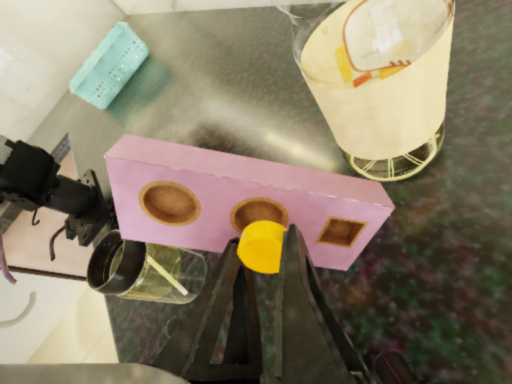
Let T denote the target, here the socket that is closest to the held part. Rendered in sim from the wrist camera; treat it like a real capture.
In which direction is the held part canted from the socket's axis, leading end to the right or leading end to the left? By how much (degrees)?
8° right
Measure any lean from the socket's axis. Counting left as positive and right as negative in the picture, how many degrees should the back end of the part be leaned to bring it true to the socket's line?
-8°
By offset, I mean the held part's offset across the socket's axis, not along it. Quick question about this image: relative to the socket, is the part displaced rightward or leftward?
It's displaced rightward.
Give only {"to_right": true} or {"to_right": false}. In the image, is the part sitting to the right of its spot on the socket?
{"to_right": true}
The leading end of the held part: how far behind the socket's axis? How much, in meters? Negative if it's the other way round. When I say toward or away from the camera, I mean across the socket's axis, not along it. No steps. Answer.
-0.002
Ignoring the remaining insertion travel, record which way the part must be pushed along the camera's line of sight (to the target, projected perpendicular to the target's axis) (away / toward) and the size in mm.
Away, 2 mm
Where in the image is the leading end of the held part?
[267, 238]
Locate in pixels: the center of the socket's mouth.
[258, 219]
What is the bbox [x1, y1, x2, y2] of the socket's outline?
[234, 200, 283, 236]
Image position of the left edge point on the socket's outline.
[234, 219]
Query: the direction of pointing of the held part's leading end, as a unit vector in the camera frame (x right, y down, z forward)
[0.16, -0.59, 0.79]
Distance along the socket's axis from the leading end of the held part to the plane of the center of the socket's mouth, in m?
0.017 m
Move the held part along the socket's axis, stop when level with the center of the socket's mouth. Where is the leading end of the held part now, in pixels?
[266, 217]
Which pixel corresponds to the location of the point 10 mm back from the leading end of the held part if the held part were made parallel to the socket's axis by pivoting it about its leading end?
[267, 253]
